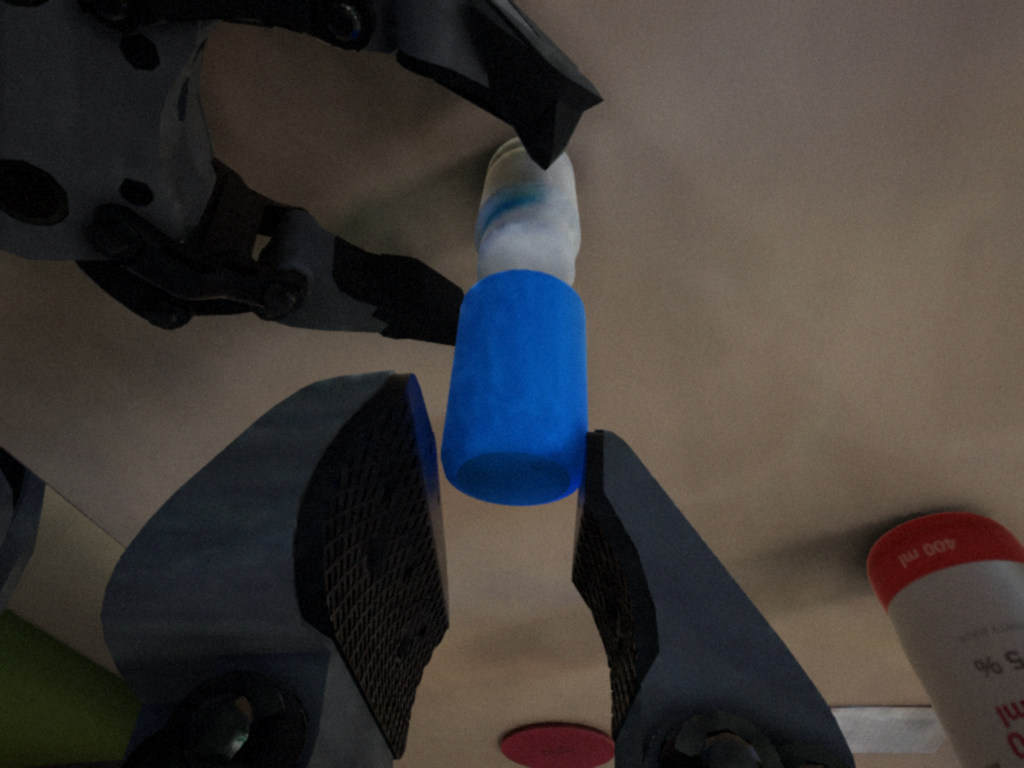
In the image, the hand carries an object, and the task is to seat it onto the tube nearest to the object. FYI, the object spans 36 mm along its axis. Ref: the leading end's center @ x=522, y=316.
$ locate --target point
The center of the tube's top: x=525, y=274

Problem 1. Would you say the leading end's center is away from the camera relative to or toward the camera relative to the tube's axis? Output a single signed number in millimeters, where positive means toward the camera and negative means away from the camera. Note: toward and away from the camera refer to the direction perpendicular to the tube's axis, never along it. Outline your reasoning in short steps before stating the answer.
Leading end at x=522, y=316, tube at x=525, y=274
Gap along the axis ≈ 16.8 mm
Pushed straight on, it lands at x=524, y=275
Its miss has a component of 1.5 px away from the camera
Scale that way ≈ 4.08 px/mm
Offset = 1.5 / 4.08 = 0.4 mm
=> -0.4
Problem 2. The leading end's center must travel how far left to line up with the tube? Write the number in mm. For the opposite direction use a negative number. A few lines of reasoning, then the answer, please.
Leading end at x=522, y=316, tube at x=525, y=274
Gap along the axis ≈ 16.8 mm
Pushed straight on, it lands at x=524, y=275
Its miss has a component of 0.6 px left
Scale that way ≈ 4.54 px/mm
Offset = 0.6 / 4.54 = 0.1 mm
=> -0.1
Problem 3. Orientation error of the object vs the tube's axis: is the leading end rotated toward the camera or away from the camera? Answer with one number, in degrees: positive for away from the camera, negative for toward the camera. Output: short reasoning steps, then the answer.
Leading end at x=522, y=316
30 mm back along its center line: x=515, y=447
If it were straight, that would be at x=517, y=419
The difference has a component of 32.3 px away from the camera
At about 4.48 px/mm, that's 32.3 / 4.48 = 7.2 mm
Its tail end leans asin(7.2 / 30) = 14° that way, so its leading end points toward the camera
=> -14
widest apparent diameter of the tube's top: 100 px
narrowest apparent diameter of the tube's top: 89 px
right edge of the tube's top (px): x=575, y=276
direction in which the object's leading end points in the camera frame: [0.05, -0.80, 0.60]
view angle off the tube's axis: 28 deg
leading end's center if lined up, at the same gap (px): x=523, y=314
